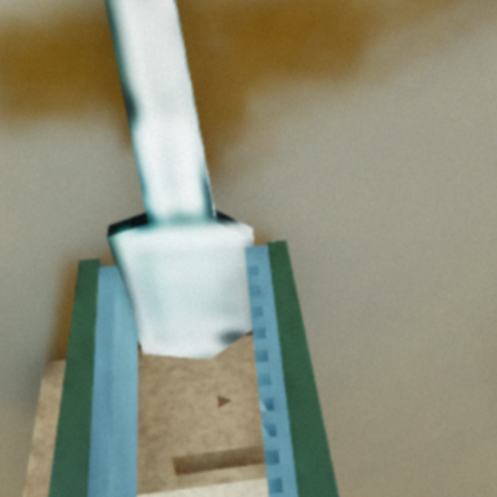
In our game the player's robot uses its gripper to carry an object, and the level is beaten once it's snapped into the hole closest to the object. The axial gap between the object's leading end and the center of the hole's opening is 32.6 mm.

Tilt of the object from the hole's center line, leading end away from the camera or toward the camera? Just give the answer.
Away

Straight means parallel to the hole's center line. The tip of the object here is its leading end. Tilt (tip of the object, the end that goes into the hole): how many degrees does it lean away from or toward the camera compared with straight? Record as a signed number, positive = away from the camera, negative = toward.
8°

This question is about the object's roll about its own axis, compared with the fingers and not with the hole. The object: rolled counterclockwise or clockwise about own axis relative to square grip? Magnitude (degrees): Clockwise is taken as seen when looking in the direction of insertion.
Clockwise, 1 degree

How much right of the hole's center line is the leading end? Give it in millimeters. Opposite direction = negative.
-1.5

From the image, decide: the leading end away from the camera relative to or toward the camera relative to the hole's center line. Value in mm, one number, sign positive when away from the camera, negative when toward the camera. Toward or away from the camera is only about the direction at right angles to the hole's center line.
+2.8

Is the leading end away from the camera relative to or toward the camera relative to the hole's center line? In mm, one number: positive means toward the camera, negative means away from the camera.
-2.8

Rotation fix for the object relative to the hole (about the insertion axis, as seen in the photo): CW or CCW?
CCW
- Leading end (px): (201, 354)
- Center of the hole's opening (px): (227, 459)
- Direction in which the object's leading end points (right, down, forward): [0.08, 0.71, 0.70]
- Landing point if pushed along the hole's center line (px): (219, 450)
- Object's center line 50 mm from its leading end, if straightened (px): (163, 147)
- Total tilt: 8 degrees
